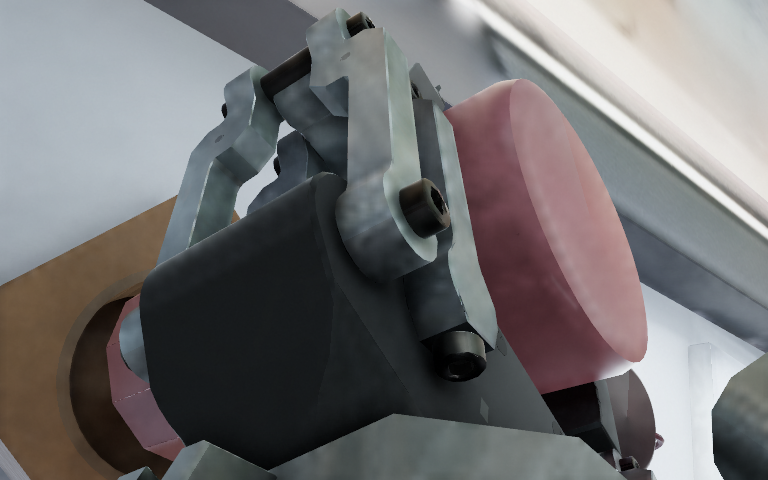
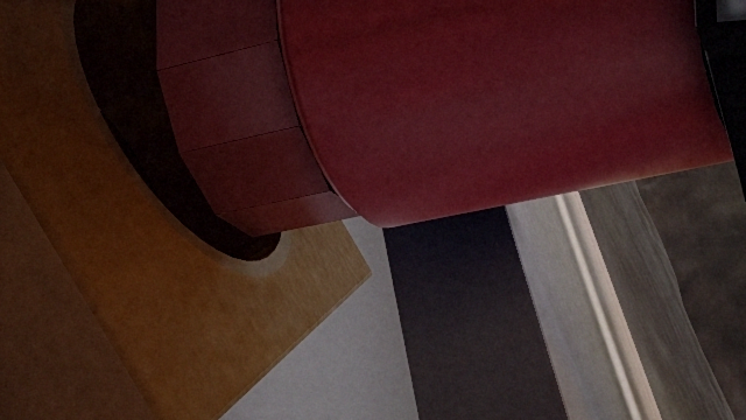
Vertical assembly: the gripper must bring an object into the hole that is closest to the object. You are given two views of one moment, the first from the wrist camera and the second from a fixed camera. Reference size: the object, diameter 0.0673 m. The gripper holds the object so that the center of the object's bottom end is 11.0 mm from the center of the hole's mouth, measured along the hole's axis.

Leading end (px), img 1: (194, 368)
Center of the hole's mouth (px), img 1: (181, 375)
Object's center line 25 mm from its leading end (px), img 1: (247, 347)
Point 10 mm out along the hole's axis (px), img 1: (192, 371)
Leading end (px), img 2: (230, 93)
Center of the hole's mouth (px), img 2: (186, 116)
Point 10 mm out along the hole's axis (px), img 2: (223, 93)
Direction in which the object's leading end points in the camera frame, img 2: [-0.93, 0.18, 0.33]
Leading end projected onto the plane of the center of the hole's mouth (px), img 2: (189, 119)
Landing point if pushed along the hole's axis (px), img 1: (181, 372)
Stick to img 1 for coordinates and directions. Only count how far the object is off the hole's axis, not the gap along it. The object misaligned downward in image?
No
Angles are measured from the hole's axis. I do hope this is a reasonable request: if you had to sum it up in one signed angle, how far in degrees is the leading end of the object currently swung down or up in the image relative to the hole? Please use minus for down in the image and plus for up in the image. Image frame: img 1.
-3.0°
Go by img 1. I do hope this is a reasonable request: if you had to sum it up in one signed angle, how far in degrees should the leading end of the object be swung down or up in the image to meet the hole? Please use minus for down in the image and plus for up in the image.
+3.0°
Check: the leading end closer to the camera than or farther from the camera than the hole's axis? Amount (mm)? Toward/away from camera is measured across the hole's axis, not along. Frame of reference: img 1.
0.4 mm farther
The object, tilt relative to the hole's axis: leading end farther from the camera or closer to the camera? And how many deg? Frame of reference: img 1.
17.4° closer
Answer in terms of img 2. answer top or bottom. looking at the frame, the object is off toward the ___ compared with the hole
bottom
